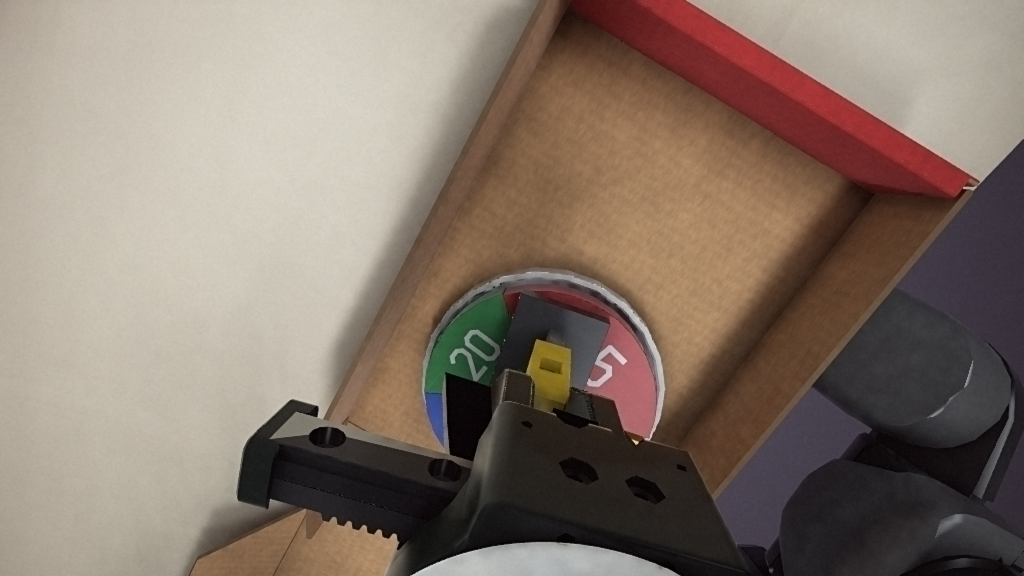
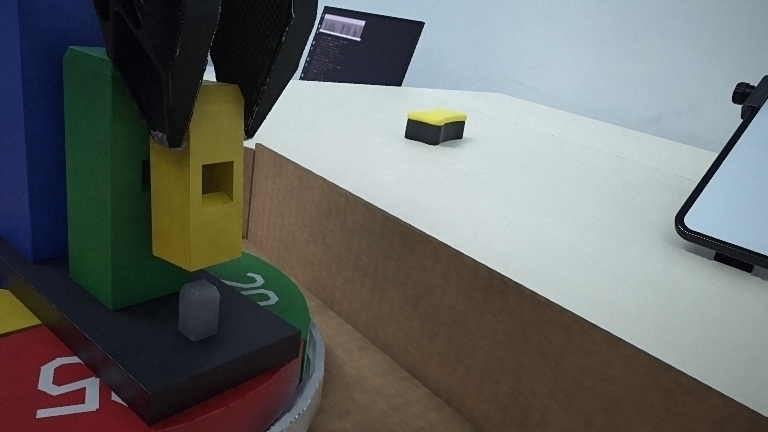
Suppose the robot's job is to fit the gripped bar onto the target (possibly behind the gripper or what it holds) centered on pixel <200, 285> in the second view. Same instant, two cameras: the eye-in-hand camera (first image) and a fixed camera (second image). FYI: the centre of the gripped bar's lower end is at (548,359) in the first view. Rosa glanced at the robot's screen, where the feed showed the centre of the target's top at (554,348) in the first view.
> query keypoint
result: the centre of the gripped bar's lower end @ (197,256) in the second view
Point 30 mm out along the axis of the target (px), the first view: (552,379)
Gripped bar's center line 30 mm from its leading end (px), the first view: (543,399)
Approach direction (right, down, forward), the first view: [0.10, -0.24, 0.96]
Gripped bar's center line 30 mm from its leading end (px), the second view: (197,124)
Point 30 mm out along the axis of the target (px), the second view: (206,156)
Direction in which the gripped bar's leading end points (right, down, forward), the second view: [-0.08, 0.96, 0.28]
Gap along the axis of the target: 5.7 mm
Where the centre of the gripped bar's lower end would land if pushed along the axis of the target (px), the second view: (196,278)
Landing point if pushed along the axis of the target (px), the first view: (549,353)
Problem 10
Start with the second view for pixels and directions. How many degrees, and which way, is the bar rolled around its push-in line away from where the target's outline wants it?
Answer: 3° counterclockwise.
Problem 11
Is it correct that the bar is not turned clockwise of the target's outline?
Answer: Yes
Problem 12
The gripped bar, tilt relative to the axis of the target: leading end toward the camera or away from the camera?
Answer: Toward
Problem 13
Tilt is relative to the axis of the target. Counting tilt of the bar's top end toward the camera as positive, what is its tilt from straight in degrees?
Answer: -4°
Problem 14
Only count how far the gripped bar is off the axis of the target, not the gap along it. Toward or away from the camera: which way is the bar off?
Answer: Away from the camera
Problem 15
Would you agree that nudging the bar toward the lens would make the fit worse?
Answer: No
